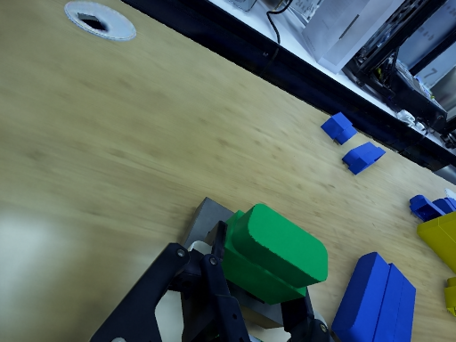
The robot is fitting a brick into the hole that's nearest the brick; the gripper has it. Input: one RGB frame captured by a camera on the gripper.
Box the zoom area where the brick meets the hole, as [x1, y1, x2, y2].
[180, 162, 360, 342]
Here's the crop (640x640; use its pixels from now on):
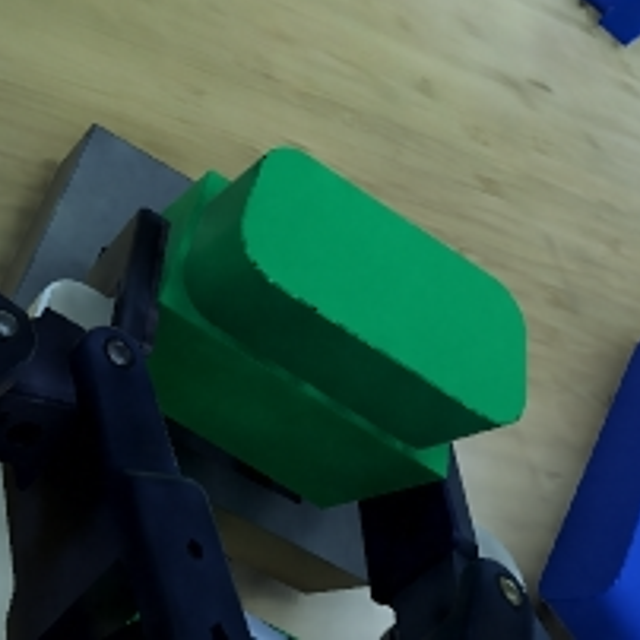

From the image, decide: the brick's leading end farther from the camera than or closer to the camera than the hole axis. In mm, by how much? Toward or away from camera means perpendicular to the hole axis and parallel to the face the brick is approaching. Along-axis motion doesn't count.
closer, 1 mm

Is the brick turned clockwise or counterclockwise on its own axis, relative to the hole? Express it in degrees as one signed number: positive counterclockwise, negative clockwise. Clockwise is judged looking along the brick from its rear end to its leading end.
-3

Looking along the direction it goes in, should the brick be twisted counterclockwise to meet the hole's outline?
Yes.
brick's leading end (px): (223, 368)
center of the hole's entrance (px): (198, 370)
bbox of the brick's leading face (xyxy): [75, 238, 348, 511]
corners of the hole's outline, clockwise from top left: (103, 244), (322, 366), (301, 506), (50, 374)
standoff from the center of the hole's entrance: 10 mm
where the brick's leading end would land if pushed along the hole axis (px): (201, 380)
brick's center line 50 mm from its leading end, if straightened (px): (363, 294)
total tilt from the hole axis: 0°
